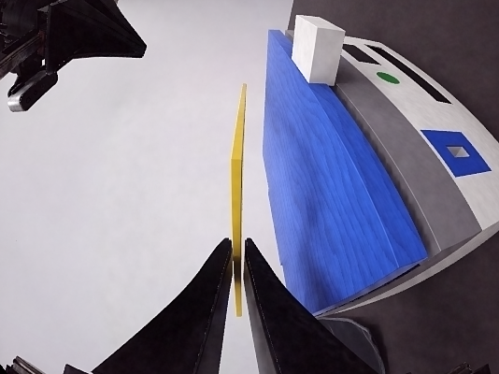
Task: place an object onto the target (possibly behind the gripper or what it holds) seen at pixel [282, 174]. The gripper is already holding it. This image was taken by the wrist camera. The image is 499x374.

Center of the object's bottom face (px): [242, 180]
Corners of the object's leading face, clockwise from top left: [246, 83], [241, 316], [242, 185], [242, 159]
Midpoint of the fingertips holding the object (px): [238, 241]
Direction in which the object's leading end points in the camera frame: [1.00, 0.03, 0.08]
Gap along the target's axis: 26.8 mm
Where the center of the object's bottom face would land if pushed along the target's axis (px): [282, 177]

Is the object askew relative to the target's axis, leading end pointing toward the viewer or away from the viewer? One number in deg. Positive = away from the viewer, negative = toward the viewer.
-1

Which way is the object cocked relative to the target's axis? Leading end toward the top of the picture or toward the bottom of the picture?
Down

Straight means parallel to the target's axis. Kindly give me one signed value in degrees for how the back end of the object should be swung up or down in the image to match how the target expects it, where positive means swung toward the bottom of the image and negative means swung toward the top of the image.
+6°

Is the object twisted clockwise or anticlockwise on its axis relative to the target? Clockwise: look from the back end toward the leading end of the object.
Anticlockwise

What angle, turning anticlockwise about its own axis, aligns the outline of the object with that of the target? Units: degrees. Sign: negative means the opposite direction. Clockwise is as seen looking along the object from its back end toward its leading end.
-17

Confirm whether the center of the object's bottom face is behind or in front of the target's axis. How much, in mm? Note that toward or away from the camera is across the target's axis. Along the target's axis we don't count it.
Can't tell exactly from this view: probably between 10.0 mm in front and 5.0 mm behind. A closer look or another angle would help.
